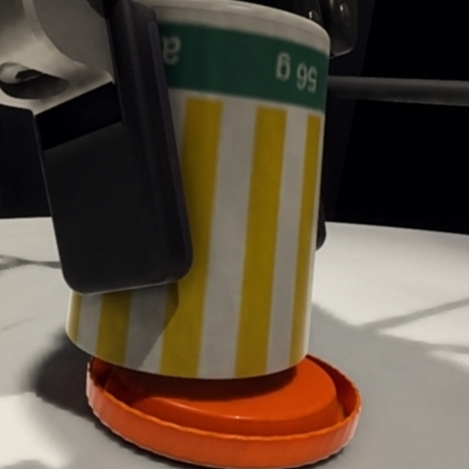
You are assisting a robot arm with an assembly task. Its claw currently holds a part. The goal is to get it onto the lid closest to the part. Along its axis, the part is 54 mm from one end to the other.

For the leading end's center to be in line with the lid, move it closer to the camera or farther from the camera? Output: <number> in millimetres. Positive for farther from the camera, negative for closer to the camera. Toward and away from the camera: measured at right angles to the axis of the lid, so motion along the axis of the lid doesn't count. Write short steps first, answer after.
Leading end at (189, 331), lid at (227, 367)
Gap along the axis ≈ 4.7 mm
Pushed straight on, it lands at (186, 354)
Its miss has a component of 7.4 px farther from the camera
Scale that way ≈ 1.82 px/mm
Offset = 7.4 / 1.82 = 4.1 mm
So: -4.1
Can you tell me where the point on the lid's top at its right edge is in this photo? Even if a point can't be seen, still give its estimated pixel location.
(336, 380)
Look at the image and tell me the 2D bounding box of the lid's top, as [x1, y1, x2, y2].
[115, 330, 336, 417]
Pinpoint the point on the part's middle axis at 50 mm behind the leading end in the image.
(215, 50)
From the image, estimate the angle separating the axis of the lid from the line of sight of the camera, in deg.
69°
